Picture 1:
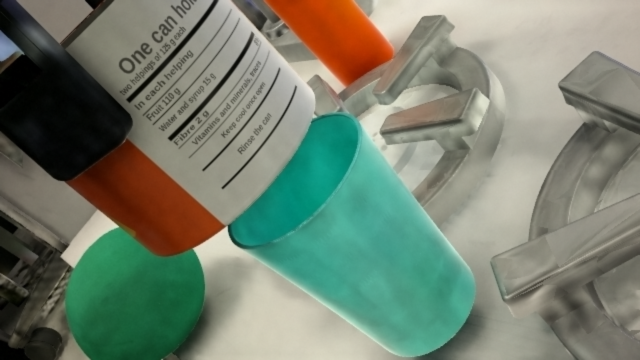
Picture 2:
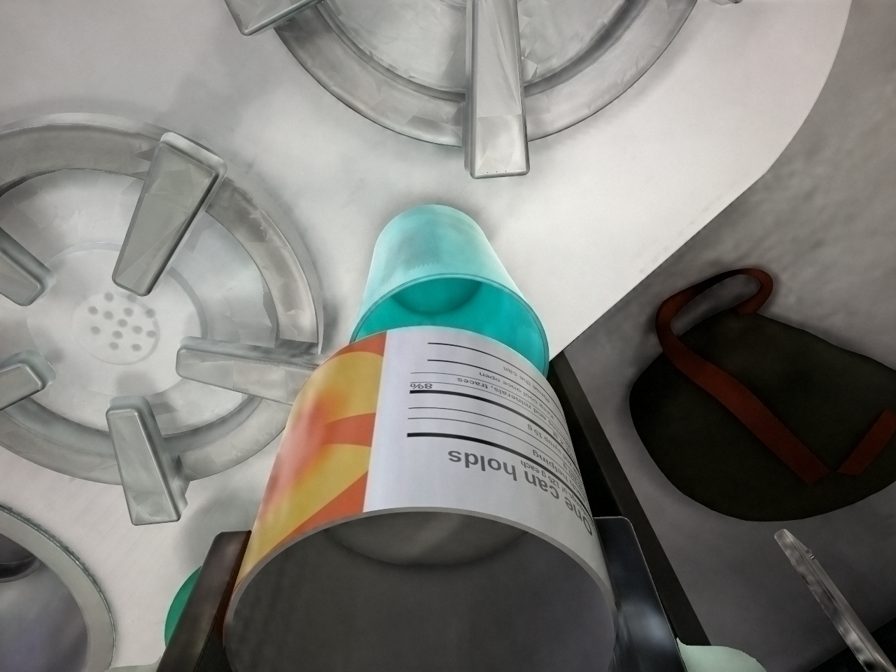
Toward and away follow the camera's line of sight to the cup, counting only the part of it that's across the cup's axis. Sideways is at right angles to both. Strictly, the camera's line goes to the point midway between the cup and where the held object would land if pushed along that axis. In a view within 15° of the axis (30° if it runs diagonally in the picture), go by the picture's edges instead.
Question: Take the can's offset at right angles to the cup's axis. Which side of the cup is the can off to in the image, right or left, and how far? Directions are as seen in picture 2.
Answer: Left, 7.2 mm

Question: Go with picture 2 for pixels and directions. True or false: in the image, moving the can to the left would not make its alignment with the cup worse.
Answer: False

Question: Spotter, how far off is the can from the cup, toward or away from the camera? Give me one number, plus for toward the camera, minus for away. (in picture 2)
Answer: -14.2 mm

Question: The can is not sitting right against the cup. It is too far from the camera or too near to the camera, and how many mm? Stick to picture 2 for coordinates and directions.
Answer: Too far from the camera, by 14.2 mm.

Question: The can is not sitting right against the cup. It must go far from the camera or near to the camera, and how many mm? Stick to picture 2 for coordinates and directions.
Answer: Near to the camera, by 14.2 mm.

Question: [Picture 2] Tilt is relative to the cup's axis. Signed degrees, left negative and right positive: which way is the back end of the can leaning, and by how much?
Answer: -4.0°
